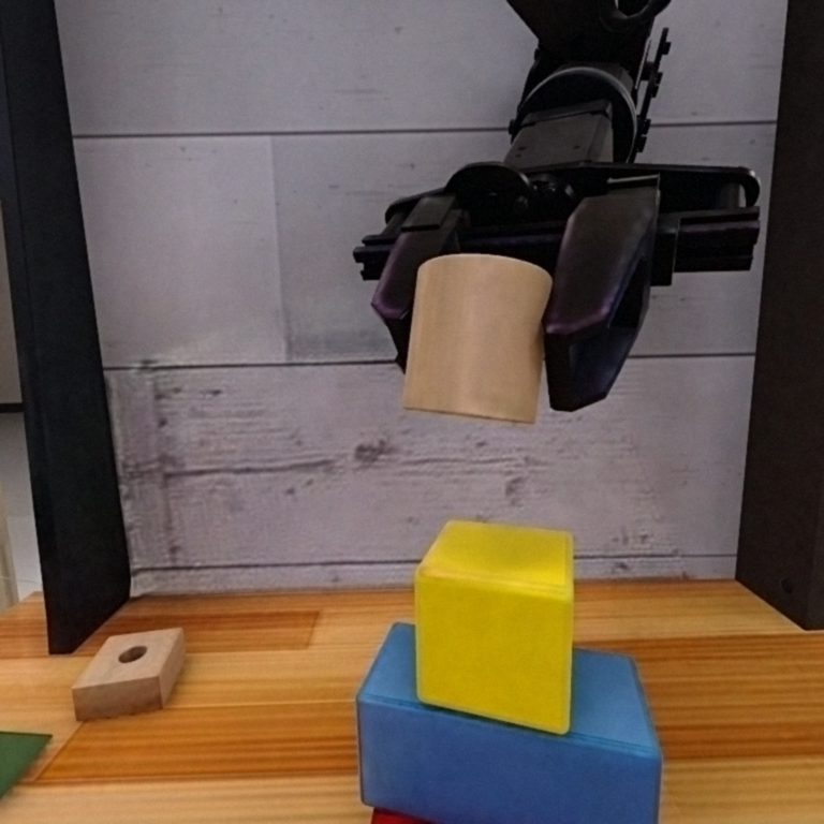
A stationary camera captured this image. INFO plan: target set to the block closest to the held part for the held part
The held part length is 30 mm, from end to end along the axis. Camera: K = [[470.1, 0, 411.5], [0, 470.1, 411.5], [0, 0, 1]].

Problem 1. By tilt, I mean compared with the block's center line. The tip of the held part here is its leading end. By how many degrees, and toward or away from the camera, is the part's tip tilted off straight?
11 degrees, toward the camera.

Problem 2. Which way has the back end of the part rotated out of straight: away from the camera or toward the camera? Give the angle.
Away from the camera, 11°

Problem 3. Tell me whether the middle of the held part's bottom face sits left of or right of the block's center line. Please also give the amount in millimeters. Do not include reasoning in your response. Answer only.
6.9 mm left

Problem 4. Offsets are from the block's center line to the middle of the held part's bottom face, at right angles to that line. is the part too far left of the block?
yes

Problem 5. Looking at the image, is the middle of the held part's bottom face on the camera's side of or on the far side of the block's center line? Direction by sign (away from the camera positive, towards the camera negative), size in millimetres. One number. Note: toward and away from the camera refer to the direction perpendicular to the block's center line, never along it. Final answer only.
+2.1

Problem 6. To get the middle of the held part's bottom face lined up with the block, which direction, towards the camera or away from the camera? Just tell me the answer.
towards

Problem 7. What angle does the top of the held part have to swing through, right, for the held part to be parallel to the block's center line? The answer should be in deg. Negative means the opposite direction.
-7

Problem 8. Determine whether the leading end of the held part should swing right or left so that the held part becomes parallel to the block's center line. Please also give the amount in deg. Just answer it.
7 deg right
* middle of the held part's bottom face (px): (467, 416)
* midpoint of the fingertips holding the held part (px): (475, 357)
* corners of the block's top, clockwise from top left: (447, 517), (573, 529), (574, 592), (412, 570)
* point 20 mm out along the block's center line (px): (500, 457)
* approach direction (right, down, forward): [0.02, 0.99, 0.16]
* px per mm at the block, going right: 4.7
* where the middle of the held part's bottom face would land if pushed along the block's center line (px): (467, 542)
